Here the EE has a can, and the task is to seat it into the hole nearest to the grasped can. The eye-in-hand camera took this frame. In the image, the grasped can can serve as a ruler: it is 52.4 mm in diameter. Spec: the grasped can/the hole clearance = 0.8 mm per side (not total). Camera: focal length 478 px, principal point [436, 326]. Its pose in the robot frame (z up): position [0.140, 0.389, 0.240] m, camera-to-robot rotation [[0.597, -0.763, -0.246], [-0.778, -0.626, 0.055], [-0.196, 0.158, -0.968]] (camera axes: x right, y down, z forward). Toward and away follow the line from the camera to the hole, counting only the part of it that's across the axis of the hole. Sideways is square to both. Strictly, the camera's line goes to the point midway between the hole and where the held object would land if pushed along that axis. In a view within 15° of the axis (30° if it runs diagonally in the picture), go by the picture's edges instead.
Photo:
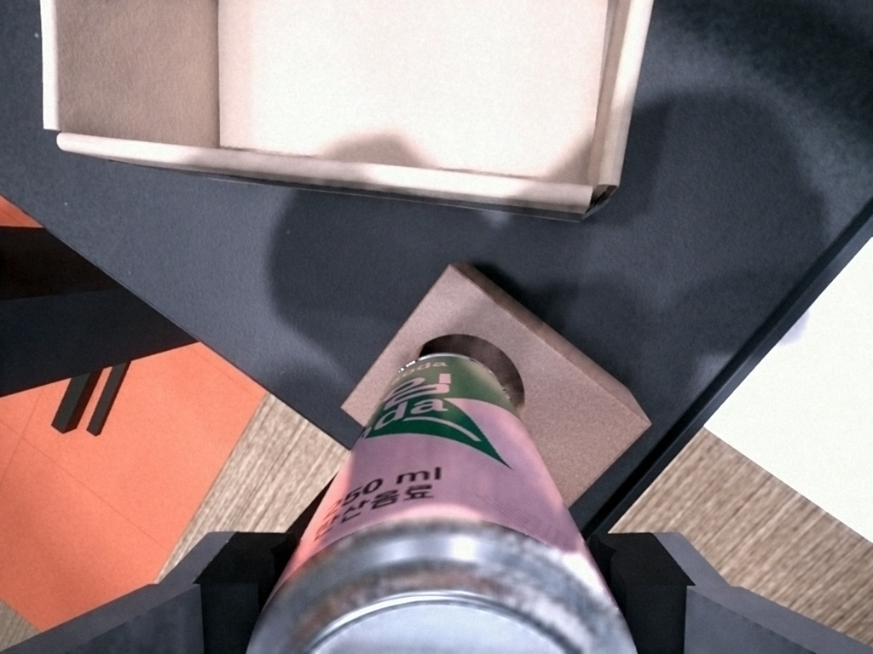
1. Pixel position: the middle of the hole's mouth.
[459, 397]
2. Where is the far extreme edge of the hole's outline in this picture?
[432, 450]
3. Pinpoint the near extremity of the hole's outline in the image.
[488, 341]
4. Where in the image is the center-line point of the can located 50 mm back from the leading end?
[444, 468]
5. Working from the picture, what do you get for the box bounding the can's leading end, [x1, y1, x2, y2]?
[379, 352, 510, 480]
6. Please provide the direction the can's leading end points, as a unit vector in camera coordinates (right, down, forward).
[0.02, -0.11, 0.99]
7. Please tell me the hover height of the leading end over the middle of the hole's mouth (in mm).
14.1 mm
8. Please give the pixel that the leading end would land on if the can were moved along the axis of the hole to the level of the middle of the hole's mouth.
[450, 405]
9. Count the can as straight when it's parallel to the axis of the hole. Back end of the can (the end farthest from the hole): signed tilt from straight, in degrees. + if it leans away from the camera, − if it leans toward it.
-7.3°
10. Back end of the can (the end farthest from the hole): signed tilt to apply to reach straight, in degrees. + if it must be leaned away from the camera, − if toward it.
7.3°
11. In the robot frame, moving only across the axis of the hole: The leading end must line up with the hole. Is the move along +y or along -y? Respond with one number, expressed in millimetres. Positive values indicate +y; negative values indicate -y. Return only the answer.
-0.4
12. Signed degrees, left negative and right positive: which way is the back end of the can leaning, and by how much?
+7.7°
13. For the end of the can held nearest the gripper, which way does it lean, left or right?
right
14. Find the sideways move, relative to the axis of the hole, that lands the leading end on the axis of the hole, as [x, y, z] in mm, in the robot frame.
[5.4, -0.4, 0.0]
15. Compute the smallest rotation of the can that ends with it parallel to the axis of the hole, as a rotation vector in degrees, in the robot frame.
[-6, -9, 0]
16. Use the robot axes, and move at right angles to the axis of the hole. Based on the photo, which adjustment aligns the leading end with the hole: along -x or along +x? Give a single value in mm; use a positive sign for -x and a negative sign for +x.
-5.4
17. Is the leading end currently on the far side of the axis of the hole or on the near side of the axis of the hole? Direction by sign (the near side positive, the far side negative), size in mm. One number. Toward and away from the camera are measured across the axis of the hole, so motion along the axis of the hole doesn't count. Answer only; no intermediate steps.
-5.2
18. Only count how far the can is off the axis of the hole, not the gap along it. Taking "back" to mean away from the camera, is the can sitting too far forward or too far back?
too far back
